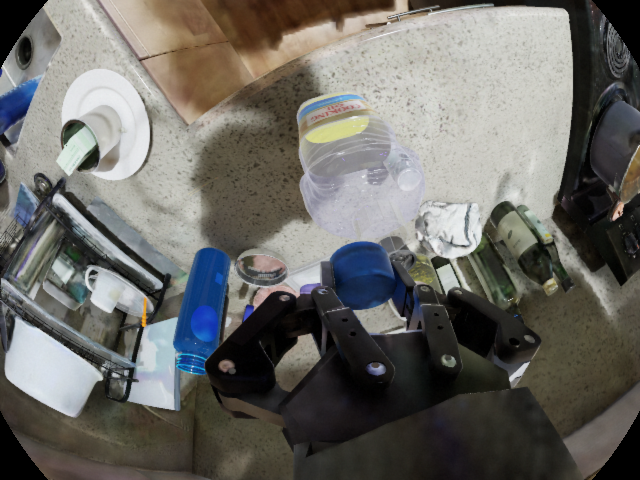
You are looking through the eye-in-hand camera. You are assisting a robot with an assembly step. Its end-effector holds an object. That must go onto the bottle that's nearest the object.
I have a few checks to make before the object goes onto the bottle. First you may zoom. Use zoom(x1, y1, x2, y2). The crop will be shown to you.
zoom(290, 170, 440, 320)
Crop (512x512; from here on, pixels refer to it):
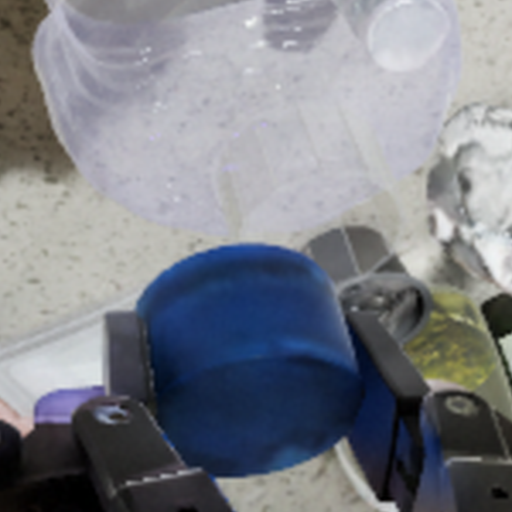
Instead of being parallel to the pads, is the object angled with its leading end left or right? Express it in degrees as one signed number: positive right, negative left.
-2
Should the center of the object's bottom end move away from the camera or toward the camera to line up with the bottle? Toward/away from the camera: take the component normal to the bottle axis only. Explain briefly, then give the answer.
Leading end at [233, 312], bottle at [322, 238]
Gap along the axis ≈ 7.0 mm
Pushed straight on, it lands at [227, 286]
Its miss has a component of 20.3 px away from the camera
Scale that way ≈ 3.19 px/mm
Offset = 20.3 / 3.19 = 6.4 mm
=> toward
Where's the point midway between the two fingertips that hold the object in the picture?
[236, 352]
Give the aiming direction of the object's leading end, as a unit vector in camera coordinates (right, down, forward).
[-0.05, -0.71, 0.70]
